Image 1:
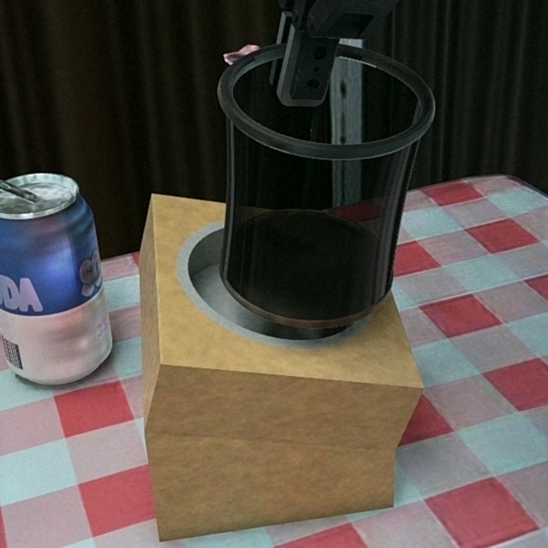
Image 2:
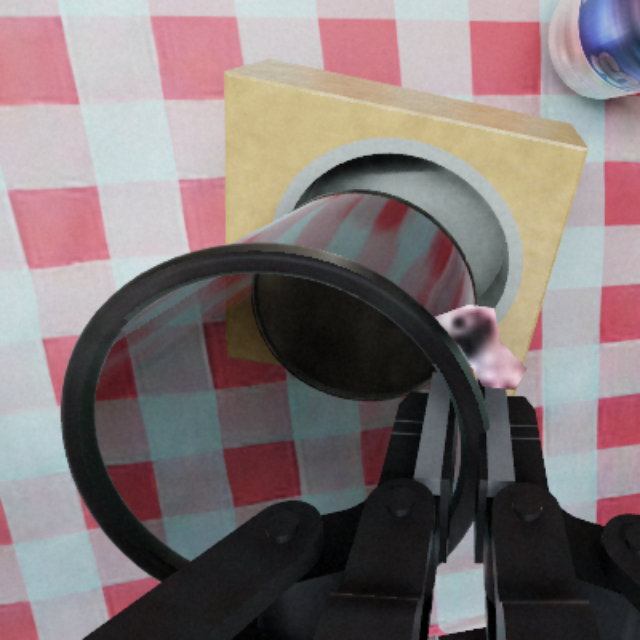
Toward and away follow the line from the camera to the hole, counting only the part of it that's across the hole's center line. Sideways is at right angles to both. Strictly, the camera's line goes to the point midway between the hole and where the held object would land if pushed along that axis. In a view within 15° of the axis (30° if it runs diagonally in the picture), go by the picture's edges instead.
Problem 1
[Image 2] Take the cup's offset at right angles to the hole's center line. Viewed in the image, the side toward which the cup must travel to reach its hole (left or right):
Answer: Right

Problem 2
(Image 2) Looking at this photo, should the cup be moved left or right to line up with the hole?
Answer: It should be moved right.

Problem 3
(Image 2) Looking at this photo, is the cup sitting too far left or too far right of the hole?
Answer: It's sitting too far left.

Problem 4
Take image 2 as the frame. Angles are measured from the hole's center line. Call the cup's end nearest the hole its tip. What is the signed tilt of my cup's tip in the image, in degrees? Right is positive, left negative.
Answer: 4°

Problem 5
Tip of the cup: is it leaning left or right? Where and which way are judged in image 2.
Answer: Right.

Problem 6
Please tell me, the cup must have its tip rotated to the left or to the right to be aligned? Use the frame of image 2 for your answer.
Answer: To the left.

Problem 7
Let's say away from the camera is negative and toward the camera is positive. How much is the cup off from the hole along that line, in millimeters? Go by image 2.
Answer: -11.4 mm

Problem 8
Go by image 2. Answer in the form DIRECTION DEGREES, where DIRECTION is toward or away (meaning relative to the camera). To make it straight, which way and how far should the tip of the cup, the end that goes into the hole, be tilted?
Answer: toward 10

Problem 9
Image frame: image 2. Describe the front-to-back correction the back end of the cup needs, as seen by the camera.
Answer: Leaning away from the camera
